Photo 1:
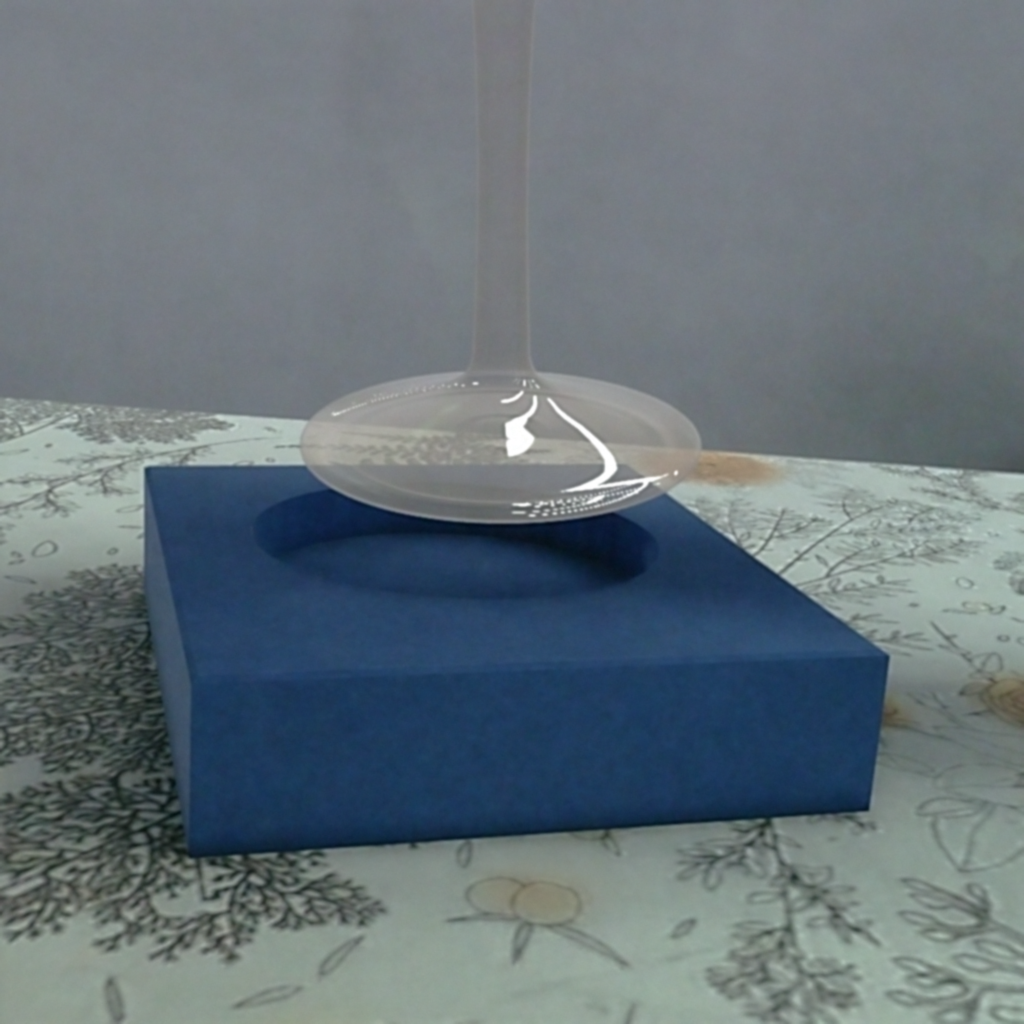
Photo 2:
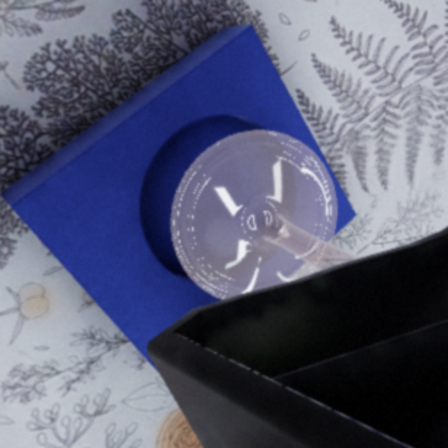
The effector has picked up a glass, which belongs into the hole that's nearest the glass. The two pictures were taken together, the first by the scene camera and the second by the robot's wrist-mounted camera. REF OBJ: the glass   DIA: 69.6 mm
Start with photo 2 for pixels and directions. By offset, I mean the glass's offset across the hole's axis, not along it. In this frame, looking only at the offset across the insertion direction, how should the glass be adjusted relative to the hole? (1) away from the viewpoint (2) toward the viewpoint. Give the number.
2
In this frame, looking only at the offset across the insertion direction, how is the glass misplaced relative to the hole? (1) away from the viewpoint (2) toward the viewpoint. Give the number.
1
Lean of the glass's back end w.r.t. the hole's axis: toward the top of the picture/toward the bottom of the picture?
Down
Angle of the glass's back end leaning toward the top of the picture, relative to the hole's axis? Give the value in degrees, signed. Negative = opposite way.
-3
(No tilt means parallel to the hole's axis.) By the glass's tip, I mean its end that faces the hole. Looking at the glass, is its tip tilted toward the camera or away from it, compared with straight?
away
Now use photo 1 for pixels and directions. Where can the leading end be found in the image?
[500, 446]
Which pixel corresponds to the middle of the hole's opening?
[456, 533]
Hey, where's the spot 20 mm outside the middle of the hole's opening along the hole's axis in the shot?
[462, 421]
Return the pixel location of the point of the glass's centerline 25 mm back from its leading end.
[501, 308]
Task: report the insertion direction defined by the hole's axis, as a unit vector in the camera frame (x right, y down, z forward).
[-0.06, 0.96, 0.26]
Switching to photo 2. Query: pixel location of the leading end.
[256, 218]
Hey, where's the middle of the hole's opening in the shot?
[223, 202]
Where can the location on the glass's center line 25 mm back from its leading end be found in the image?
[281, 232]
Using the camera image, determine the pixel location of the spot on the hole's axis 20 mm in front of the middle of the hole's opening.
[246, 211]
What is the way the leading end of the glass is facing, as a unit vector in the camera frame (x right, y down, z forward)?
[-0.39, -0.22, 0.90]
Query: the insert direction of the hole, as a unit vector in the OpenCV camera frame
[-0.52, -0.21, 0.83]
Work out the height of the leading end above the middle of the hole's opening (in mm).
14.6
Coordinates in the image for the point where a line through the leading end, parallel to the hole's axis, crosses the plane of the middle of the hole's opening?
[239, 211]
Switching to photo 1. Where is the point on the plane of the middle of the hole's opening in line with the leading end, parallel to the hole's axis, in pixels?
[495, 527]
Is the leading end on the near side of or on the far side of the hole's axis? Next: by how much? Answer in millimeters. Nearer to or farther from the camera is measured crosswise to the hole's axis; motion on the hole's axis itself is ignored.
5.6 mm to the far side
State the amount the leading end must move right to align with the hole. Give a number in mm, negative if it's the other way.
-6.8
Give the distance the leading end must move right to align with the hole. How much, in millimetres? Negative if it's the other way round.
-6.8
